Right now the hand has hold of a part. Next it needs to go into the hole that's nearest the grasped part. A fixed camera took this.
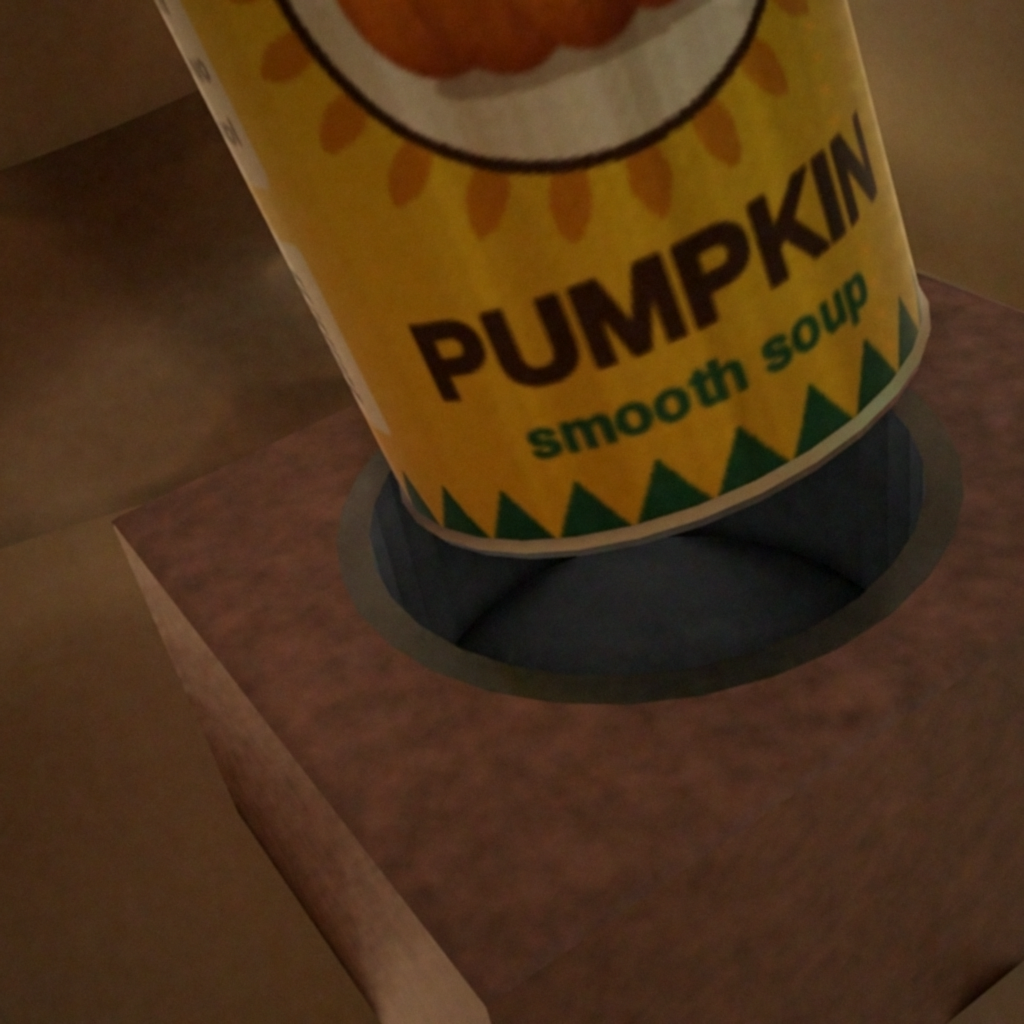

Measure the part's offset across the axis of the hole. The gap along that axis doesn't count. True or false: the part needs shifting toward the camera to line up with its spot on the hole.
True

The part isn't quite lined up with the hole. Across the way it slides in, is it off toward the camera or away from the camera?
away

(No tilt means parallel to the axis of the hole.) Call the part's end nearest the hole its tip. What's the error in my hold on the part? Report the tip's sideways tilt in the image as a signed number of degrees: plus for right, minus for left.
12°

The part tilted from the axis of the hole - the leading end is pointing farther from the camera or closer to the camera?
closer

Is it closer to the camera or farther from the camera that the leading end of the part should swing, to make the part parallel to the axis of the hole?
farther

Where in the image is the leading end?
(652, 390)

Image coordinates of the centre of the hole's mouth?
(638, 483)

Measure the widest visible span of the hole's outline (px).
556 px

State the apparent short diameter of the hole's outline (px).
324 px

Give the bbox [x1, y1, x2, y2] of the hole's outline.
[372, 343, 925, 674]

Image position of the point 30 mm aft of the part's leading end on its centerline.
(546, 107)

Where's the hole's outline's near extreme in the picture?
(661, 672)

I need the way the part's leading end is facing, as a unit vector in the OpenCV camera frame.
[0.37, 0.80, 0.48]

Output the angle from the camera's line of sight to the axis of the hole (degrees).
55 degrees

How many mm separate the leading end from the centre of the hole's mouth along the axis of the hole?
9 mm

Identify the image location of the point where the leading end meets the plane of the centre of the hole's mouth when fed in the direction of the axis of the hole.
(662, 463)

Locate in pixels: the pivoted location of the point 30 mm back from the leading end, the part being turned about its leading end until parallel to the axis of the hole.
(615, 96)

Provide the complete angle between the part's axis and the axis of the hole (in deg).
13 degrees
